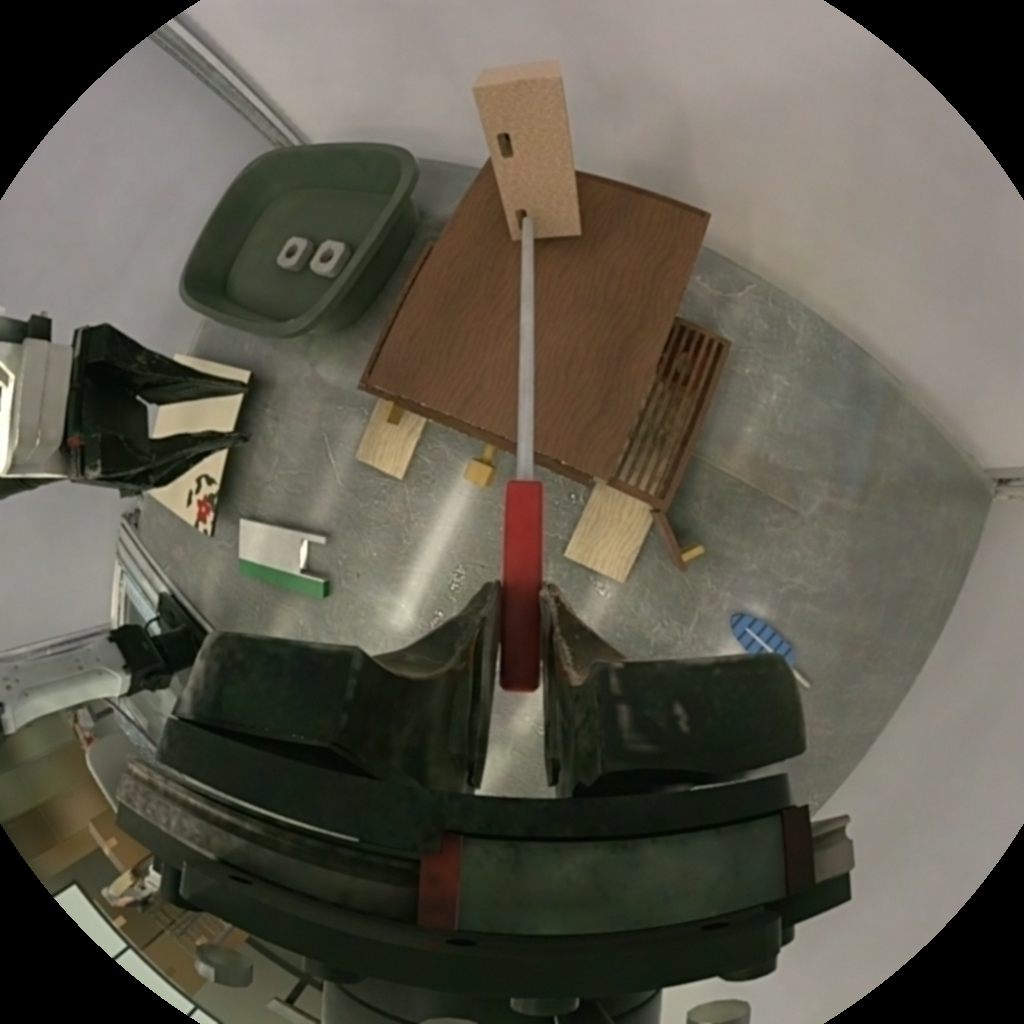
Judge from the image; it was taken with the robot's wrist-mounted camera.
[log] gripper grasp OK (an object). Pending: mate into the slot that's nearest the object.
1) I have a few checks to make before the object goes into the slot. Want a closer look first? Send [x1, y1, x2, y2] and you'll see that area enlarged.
[480, 190, 590, 300]
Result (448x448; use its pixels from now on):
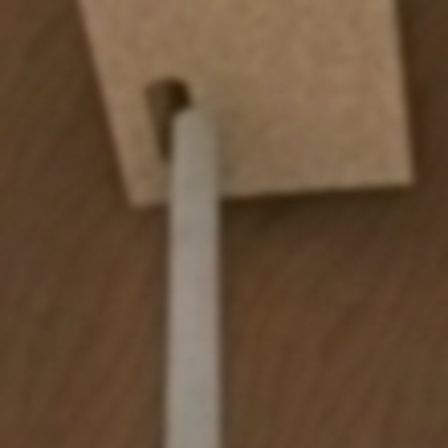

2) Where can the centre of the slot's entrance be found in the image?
(173, 121)

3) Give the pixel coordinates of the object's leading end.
(195, 150)

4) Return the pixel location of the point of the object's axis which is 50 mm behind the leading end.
(193, 360)

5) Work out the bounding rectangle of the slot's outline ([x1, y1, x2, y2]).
[144, 78, 201, 164]

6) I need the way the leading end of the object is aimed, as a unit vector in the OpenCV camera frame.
[0.03, -0.96, 0.27]

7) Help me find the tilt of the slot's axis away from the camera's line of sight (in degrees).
32°

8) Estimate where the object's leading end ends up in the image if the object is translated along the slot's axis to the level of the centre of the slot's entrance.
(197, 111)

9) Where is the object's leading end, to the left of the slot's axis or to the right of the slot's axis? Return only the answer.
Right

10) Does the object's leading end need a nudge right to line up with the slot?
No

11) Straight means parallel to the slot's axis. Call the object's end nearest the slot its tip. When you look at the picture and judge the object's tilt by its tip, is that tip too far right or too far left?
The tip is too far left.

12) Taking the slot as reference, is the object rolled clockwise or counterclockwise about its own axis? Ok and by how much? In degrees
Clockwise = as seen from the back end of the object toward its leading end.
Clockwise, 9°

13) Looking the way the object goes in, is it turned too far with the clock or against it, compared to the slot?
With it

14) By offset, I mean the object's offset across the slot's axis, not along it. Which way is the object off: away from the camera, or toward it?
toward

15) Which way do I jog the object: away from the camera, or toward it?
away

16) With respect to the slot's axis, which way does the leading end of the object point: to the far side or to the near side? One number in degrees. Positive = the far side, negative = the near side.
-2

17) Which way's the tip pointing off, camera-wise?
Toward the camera.

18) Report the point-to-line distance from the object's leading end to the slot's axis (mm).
4 mm
